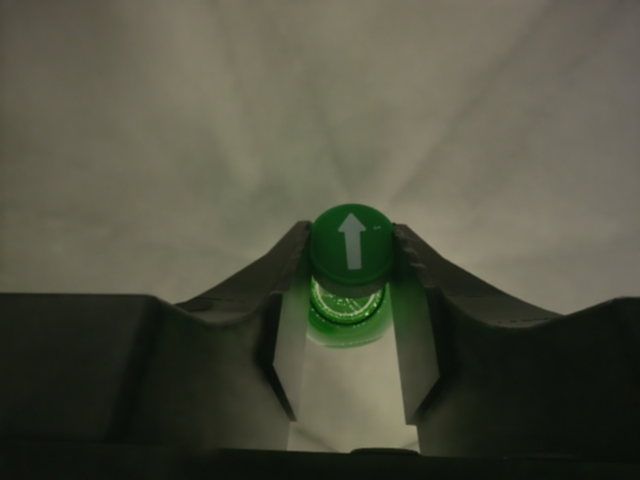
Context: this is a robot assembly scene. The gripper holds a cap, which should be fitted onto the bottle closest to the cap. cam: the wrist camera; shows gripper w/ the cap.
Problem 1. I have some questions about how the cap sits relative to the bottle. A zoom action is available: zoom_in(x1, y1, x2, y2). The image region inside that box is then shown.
zoom_in(270, 140, 480, 350)
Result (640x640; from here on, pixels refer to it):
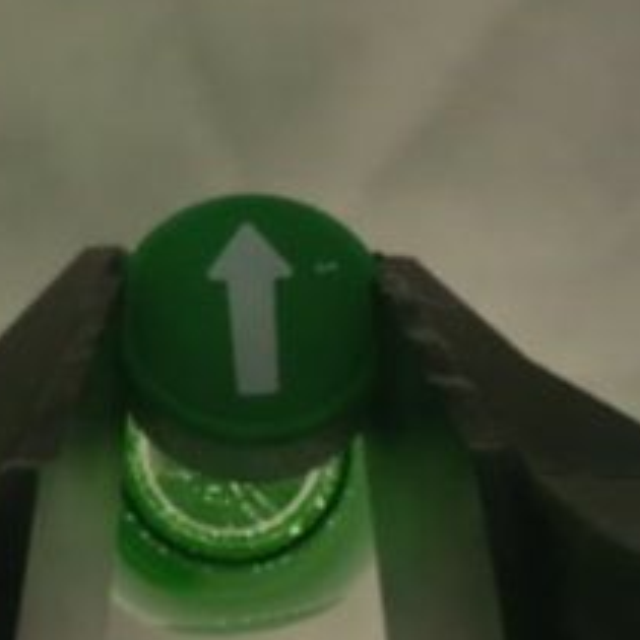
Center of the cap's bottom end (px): (249, 359)
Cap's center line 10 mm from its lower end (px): (251, 319)
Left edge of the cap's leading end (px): (116, 359)
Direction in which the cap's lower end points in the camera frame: [0.04, 0.46, 0.89]
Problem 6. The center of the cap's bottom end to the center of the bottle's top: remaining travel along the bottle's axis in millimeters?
Unclear from nearly end-on: about 0 to 13 mm. A side view would help.
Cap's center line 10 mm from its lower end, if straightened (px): (251, 348)
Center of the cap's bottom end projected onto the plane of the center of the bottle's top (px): (247, 366)
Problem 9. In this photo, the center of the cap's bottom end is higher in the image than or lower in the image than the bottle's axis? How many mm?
8.6 mm higher
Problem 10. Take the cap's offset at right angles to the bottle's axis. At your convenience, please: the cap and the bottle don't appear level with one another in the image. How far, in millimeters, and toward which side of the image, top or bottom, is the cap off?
Toward the top, 8.6 mm
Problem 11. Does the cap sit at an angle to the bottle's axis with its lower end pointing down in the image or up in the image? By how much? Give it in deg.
18.6° down
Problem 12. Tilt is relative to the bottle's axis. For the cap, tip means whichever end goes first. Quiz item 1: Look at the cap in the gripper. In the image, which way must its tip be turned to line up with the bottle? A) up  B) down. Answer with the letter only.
A
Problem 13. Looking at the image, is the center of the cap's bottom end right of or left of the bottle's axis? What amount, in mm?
2.0 mm right
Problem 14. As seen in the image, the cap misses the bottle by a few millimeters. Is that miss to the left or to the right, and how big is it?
To the right, 2.0 mm
